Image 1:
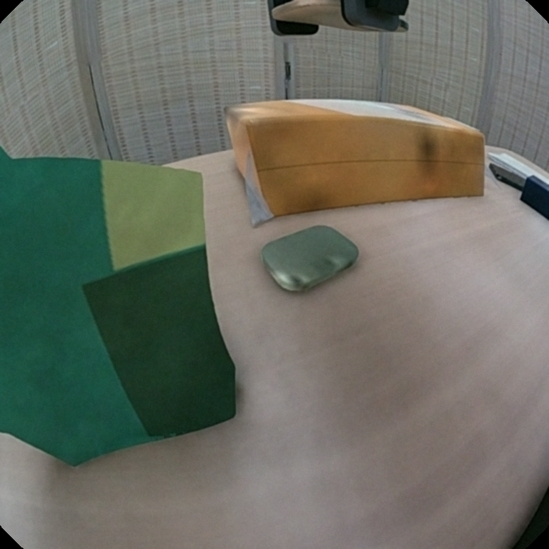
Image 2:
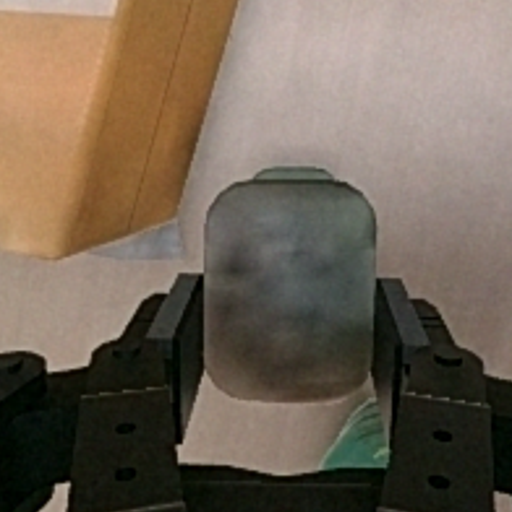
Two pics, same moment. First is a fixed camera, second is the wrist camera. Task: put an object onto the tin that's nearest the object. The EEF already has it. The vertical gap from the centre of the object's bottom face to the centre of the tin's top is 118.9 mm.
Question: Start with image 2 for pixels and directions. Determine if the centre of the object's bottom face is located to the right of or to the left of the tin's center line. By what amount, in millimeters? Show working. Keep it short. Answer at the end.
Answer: Leading end at [288, 290], tin at [292, 231]
Gap along the axis ≈ 118.9 mm
Pushed straight on, it lands at [297, 201]
Its miss has a component of 5.3 px to the right
Scale that way ≈ 2.41 px/mm
Offset = 5.3 / 2.41 = 2.2 mm
So: 2.2 mm right
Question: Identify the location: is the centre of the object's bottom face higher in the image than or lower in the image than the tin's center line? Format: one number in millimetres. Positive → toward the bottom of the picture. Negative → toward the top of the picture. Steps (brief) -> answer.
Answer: Leading end at [288, 290], tin at [292, 231]
Gap along the axis ≈ 118.9 mm
Pushed straight on, it lands at [297, 201]
Its miss has a component of 29.8 px toward the top of the picture
Scale that way ≈ 2.35 px/mm
Offset = 29.8 / 2.35 = 12.7 mm
So: -12.7
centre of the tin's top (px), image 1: [310, 249]
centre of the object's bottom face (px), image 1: [342, 20]
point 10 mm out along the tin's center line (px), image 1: [311, 235]
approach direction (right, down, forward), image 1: [0.04, 0.71, 0.70]
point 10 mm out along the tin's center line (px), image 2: [291, 236]
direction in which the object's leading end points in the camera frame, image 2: [0.01, -0.13, 0.99]
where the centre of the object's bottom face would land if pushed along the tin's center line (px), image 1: [329, 244]
